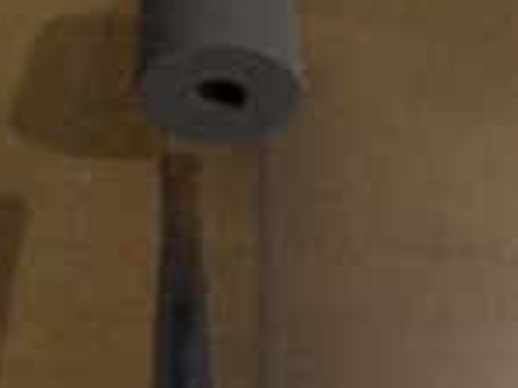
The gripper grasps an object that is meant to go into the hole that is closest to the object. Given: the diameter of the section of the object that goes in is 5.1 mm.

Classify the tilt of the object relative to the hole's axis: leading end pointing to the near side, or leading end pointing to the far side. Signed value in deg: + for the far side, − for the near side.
-4
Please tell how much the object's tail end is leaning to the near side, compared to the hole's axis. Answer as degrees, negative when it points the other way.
-4
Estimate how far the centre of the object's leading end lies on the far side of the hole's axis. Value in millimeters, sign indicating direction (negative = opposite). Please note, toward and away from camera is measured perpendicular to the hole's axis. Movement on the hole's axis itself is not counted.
-3.1
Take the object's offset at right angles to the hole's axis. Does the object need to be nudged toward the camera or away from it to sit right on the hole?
Away from it
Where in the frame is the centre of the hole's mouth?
(218, 96)
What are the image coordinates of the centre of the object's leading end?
(179, 164)
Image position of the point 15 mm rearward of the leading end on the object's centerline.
(178, 273)
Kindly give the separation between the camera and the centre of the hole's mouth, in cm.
10.9 cm
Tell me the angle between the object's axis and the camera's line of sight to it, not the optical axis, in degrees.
57
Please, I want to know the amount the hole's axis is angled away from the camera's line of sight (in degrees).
48
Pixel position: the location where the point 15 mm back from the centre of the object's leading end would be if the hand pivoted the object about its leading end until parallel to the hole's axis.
(179, 269)
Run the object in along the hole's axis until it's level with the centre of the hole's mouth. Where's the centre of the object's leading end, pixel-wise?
(179, 81)
